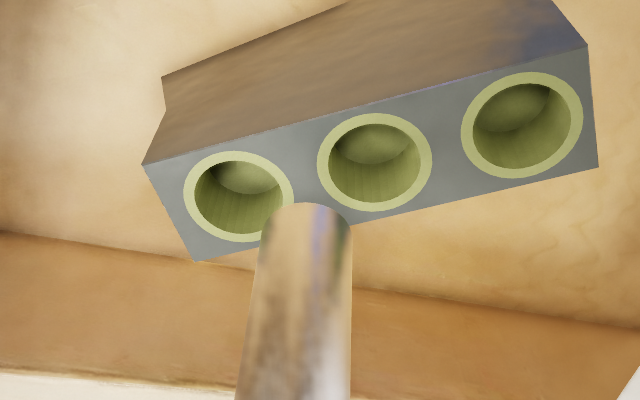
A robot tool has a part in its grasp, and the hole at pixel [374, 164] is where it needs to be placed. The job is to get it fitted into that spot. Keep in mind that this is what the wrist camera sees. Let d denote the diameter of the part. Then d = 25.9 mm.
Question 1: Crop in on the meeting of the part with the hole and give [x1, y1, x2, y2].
[60, 0, 440, 380]
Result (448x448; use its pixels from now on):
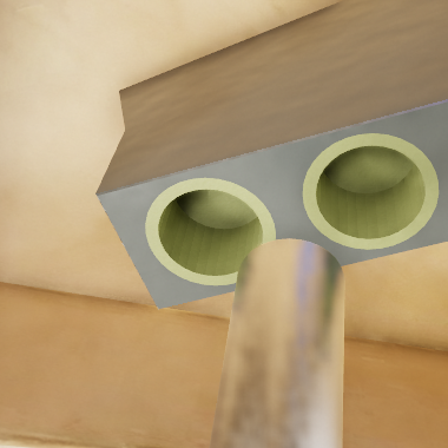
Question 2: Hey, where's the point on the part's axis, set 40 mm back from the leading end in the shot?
(279, 410)
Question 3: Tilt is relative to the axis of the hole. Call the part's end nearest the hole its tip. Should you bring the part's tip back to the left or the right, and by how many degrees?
The left, 2°
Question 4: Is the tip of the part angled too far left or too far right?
Too far right
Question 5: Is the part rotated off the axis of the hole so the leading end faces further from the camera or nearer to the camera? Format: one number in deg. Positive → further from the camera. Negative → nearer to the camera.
-6
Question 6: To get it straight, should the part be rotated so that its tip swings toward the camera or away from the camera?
Away from the camera
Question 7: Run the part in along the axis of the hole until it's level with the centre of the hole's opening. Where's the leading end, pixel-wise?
(296, 206)
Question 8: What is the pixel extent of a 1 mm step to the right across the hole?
3.7
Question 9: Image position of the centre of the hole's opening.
(370, 194)
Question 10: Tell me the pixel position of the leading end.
(291, 275)
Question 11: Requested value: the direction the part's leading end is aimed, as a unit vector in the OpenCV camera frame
[0.05, -0.66, 0.75]
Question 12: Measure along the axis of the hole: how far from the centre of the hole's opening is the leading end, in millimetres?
30.7 mm
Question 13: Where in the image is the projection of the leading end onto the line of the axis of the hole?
(376, 261)
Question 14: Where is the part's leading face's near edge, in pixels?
(289, 235)
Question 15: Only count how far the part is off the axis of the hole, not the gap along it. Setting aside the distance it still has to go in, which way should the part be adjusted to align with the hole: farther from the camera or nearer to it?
Nearer
